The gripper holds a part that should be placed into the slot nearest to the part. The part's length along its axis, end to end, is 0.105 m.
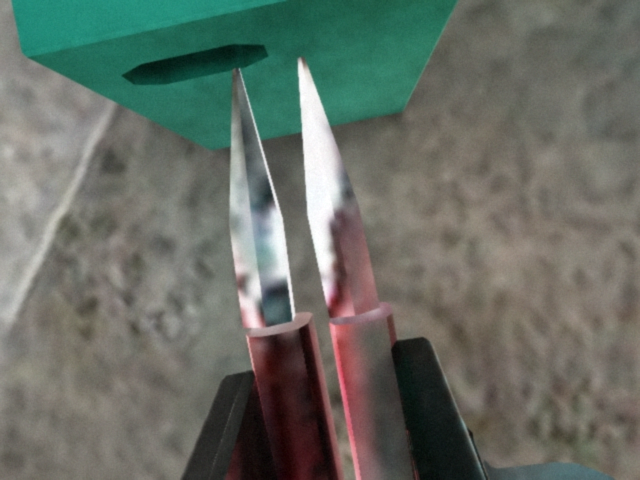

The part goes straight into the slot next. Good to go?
Not yet. Move the part 11 mm to the left and 1 mm nearer to the camera. Then slide it straight in.
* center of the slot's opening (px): (196, 65)
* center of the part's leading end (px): (267, 62)
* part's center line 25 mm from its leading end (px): (296, 218)
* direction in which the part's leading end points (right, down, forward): [-0.18, -0.98, -0.04]
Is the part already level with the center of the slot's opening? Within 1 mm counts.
yes
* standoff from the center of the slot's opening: 1 mm
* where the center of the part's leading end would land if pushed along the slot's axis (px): (267, 58)
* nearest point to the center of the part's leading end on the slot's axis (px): (197, 70)
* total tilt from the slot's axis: 1°
